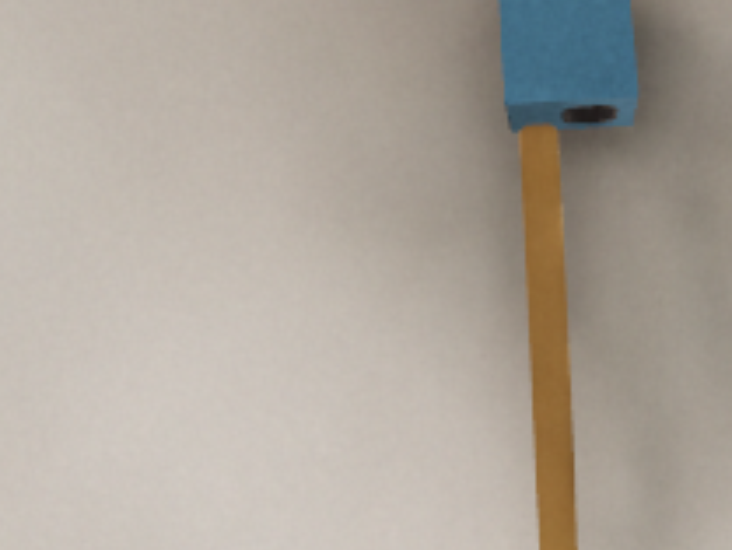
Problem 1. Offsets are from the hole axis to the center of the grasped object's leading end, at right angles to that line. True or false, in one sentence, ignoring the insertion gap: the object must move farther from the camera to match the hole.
True, it must move farther from the camera.
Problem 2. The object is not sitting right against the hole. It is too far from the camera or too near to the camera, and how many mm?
Too near to the camera, by 3.6 mm.
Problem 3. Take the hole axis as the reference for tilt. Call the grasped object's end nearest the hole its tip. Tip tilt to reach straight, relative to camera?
3.3° away from the camera.
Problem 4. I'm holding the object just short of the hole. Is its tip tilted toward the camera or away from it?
Toward the camera.
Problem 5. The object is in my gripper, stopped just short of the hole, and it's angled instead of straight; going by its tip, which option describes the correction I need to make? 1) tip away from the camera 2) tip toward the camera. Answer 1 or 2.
1
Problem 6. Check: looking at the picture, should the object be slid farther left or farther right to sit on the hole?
Farther right
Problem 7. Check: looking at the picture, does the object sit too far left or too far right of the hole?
Too far left
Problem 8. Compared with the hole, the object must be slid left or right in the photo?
Right
